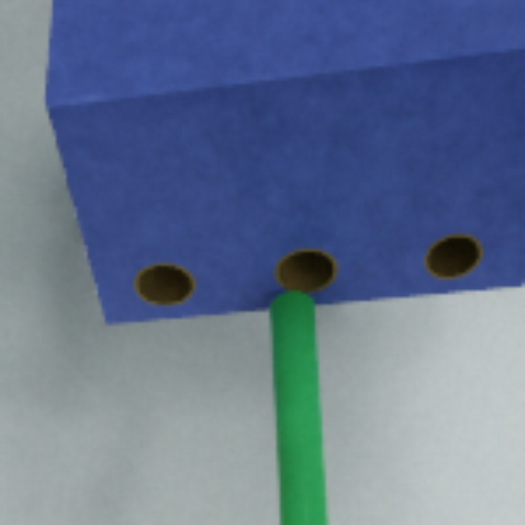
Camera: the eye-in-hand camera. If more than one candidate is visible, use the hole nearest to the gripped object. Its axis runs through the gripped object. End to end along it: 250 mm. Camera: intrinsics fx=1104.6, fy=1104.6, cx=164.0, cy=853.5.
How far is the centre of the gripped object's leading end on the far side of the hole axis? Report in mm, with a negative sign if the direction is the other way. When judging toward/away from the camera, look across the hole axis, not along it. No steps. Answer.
6
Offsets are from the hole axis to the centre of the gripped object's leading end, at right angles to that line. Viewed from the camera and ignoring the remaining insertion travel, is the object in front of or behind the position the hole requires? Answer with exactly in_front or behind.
behind
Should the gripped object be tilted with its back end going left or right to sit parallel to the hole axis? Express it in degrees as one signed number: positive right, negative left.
-1
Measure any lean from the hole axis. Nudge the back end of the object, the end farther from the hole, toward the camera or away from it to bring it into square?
Away from it
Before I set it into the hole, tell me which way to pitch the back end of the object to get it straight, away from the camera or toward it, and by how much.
Away from the camera by 2°
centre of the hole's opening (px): (306, 271)
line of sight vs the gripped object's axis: 45°
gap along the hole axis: 3 mm
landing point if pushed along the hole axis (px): (292, 297)
